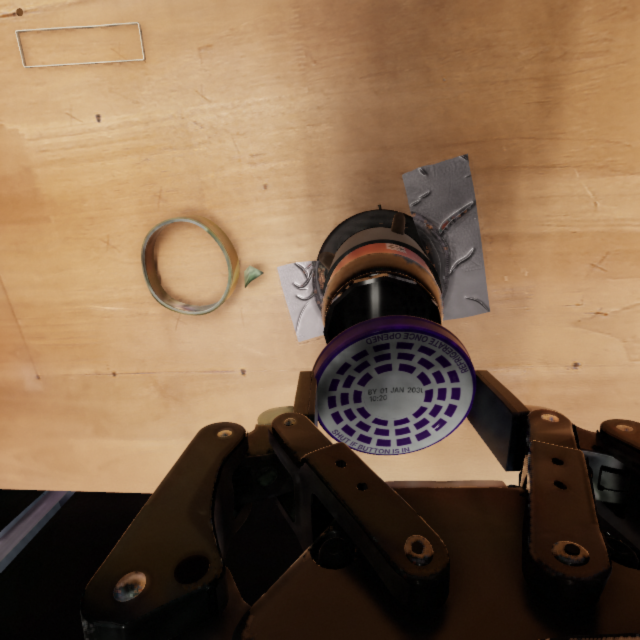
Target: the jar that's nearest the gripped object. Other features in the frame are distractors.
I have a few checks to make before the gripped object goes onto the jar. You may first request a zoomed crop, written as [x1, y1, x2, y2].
[240, 190, 540, 490]
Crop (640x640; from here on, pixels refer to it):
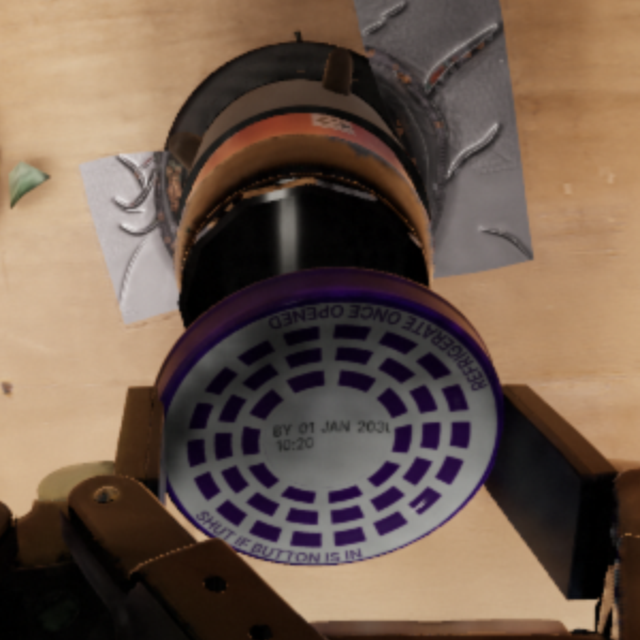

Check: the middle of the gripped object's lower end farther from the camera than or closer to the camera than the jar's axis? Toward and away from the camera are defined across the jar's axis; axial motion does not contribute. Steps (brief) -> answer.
Leading end at (320,416), jar at (303,308)
Gap along the axis ≈ 40.7 mm
Pushed straight on, it lands at (313,334)
Its miss has a component of 27.1 px farther from the camera
Scale that way ≈ 3.86 px/mm
Offset = 27.1 / 3.86 = 7.0 mm
So: farther

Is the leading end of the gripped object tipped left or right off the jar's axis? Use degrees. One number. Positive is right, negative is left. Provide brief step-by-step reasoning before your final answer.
Leading end at (320,416)
10 mm back along its center line: (329,450)
If it were straight, that would be at (323,442)
The difference has a component of 5.7 px right
At about 5.49 px/mm, that's 5.7 / 5.49 = 1.0 mm
Its back end leans asin(1.0 / 10) = 6° that way, so its leading end points left
So: -6

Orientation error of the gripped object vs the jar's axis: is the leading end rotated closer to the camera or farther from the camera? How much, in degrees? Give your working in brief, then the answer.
If it were straight, the gripped object would be seen about 29° from end-on
It's seen about 40° from end-on
Its back end leans 40 - 29 = 11° farther from the camera, so its leading end points closer to the camera
So: closer, 11°

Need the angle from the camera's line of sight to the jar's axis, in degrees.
21°

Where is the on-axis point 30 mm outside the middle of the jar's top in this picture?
(306,361)

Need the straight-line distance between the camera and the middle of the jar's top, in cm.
20.2 cm

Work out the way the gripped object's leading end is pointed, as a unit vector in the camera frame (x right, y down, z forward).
[0.00, -0.49, 0.87]

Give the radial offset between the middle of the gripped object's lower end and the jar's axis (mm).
7.3 mm
